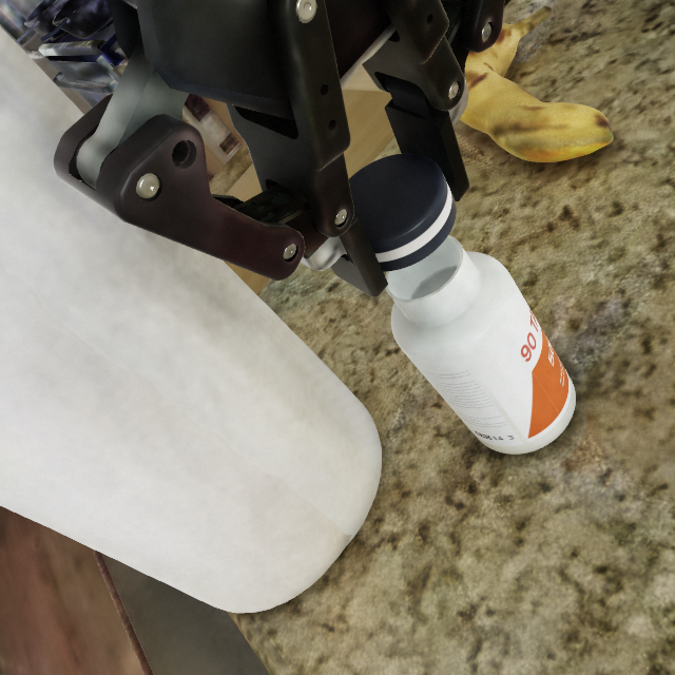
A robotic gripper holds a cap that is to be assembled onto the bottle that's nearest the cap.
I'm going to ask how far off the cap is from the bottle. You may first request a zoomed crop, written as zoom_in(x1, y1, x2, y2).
zoom_in(290, 120, 530, 360)
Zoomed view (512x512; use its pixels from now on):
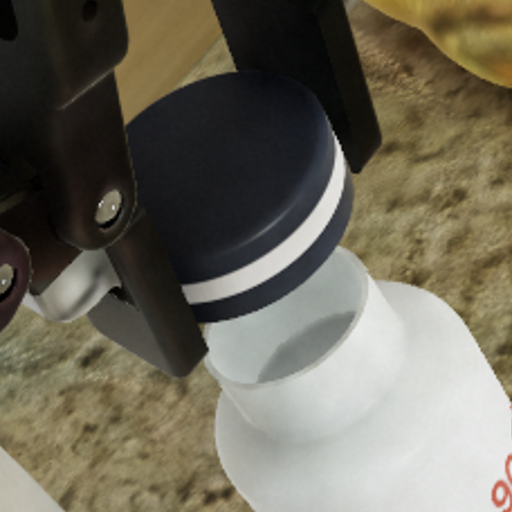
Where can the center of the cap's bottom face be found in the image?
(233, 225)
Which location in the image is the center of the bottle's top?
(282, 314)
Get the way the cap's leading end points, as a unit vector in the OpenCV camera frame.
[0.42, 0.53, 0.73]
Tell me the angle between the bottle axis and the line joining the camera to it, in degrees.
50
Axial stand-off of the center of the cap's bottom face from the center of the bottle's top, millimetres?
23.1 mm
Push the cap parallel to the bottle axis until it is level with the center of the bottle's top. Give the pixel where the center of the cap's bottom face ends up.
(297, 316)
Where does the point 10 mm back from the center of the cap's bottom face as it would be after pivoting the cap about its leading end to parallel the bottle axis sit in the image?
(203, 181)
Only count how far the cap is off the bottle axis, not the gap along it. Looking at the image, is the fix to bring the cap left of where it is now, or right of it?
The fix is to bring it left.
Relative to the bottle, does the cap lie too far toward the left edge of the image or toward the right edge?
It lies too far toward the right edge.
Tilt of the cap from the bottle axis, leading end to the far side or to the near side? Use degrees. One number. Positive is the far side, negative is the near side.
7
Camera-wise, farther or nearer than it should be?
Nearer
